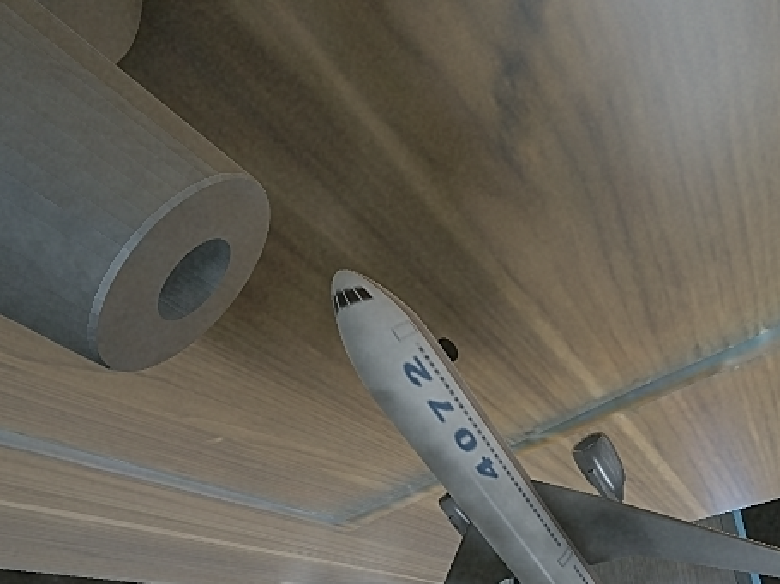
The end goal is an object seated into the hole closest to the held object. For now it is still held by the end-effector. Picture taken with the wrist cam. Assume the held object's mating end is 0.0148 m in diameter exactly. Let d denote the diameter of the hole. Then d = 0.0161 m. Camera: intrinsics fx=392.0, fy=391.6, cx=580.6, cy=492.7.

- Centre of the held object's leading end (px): (338, 270)
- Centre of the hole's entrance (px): (196, 280)
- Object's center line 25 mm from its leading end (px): (426, 394)
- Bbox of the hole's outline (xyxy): [157, 238, 230, 320]
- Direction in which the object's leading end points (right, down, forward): [-0.48, -0.79, -0.39]
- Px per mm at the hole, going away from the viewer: 2.9
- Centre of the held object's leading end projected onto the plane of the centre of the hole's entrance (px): (249, 201)
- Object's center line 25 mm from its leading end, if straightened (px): (458, 364)
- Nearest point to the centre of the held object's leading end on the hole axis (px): (289, 340)

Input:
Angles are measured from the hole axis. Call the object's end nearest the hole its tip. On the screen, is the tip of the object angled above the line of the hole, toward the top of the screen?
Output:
Yes

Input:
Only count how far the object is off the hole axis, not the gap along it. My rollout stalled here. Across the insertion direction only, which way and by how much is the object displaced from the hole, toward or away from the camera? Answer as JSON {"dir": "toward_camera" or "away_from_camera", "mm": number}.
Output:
{"dir": "toward_camera", "mm": 1}

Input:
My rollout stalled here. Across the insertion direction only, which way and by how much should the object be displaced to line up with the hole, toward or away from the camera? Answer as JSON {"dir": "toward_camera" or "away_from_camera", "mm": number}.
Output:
{"dir": "away_from_camera", "mm": 1}
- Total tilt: 22°
